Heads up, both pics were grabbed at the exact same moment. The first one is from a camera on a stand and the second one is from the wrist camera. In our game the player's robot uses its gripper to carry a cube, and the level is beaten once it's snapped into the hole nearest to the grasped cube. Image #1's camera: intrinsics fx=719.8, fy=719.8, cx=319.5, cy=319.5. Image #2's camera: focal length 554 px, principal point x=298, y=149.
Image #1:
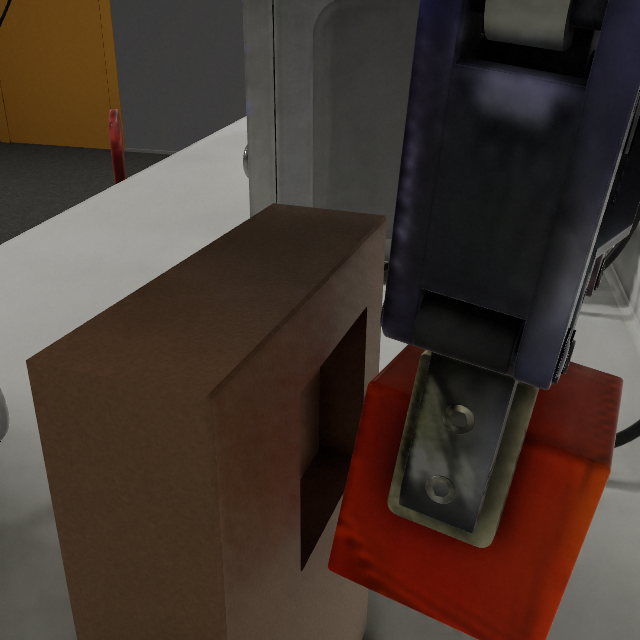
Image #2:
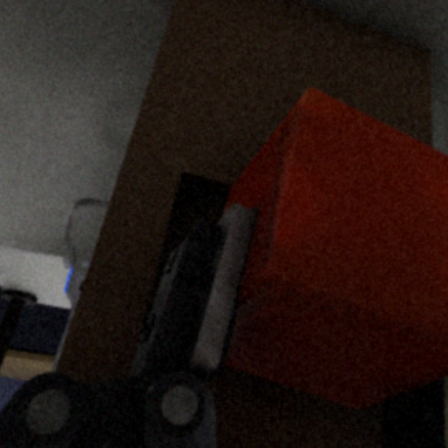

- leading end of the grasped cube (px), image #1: x=383, y=435
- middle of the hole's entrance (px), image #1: x=335, y=431
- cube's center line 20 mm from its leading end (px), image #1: x=460, y=464
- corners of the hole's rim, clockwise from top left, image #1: x=367, y=305, x=361, y=459, x=300, y=574, x=300, y=393
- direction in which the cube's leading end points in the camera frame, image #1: [-0.89, -0.30, 0.33]
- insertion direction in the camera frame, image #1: [-0.94, -0.15, 0.31]
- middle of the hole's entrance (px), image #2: x=247, y=270
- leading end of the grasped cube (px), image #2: x=290, y=291
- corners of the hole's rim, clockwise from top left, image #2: x=181, y=171, x=333, y=212, x=319, y=379, x=137, y=344
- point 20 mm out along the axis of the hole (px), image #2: x=268, y=249
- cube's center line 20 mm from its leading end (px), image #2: x=326, y=263
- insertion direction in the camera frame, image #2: [-0.36, 0.46, 0.81]
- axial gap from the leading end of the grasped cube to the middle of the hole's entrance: 15 mm
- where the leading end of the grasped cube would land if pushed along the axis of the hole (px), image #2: x=272, y=304
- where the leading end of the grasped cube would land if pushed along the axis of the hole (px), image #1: x=324, y=423

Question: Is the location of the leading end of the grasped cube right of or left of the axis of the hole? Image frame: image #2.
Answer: right

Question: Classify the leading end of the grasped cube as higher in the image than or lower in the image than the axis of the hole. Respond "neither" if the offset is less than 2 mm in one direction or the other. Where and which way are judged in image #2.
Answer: lower

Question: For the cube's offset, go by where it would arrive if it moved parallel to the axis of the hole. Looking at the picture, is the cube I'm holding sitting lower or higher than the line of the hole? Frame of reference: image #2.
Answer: lower

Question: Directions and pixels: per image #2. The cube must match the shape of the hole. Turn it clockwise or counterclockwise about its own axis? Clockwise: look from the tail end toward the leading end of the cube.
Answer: counterclockwise

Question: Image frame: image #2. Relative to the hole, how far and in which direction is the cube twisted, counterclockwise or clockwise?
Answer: It's twisted 6° clockwise.

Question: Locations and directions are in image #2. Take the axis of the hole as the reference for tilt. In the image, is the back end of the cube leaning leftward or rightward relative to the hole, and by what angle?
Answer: Rightward, 6°

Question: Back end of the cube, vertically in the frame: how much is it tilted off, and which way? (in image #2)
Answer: 7°, up
